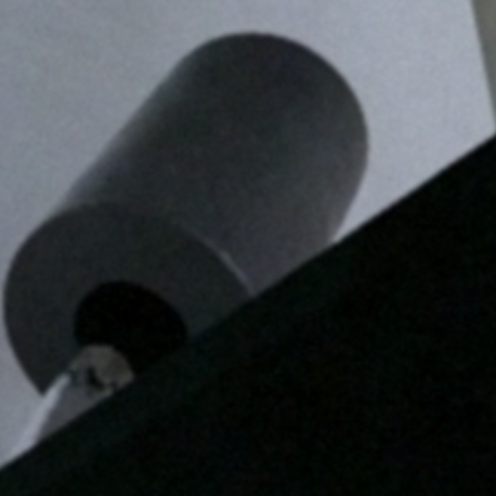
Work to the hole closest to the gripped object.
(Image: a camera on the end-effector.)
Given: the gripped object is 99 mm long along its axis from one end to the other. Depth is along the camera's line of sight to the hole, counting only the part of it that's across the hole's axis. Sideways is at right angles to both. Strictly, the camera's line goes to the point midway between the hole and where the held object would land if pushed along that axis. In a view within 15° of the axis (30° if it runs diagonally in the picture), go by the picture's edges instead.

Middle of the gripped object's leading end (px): (109, 357)
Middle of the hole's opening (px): (130, 336)
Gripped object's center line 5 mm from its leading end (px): (94, 386)
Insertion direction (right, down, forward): [0.34, -0.55, 0.76]
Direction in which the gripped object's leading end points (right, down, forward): [0.24, -0.50, 0.83]
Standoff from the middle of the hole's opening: 4 mm
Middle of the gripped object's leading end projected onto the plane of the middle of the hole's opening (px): (126, 332)

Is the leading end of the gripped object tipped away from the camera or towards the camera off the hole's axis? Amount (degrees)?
Away, 7 degrees

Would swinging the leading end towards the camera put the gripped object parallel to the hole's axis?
Yes

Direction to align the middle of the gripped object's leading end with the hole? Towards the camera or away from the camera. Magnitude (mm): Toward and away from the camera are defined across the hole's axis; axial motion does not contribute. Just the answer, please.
0 mm

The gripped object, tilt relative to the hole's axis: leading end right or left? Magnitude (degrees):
Left, 3 degrees
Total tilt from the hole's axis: 7 degrees
